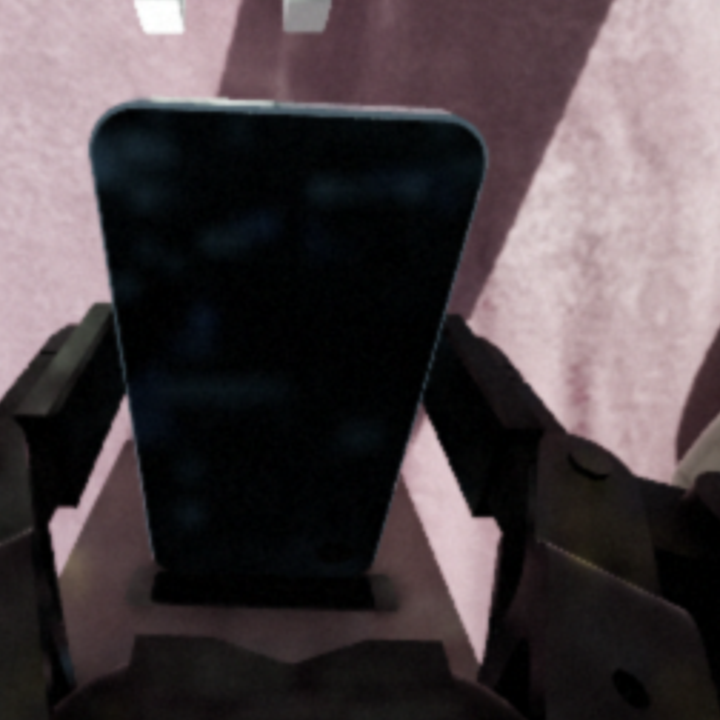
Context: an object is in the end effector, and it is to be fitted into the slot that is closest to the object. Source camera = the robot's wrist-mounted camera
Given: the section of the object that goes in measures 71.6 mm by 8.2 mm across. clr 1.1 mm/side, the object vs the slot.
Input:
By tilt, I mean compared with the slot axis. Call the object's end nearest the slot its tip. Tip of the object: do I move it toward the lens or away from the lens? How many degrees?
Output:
Toward the lens, 14°
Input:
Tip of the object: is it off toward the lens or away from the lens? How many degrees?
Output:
Away from the lens, 14°
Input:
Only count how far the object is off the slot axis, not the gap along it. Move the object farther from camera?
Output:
No
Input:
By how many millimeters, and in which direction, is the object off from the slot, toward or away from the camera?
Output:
2.2 mm away from the camera
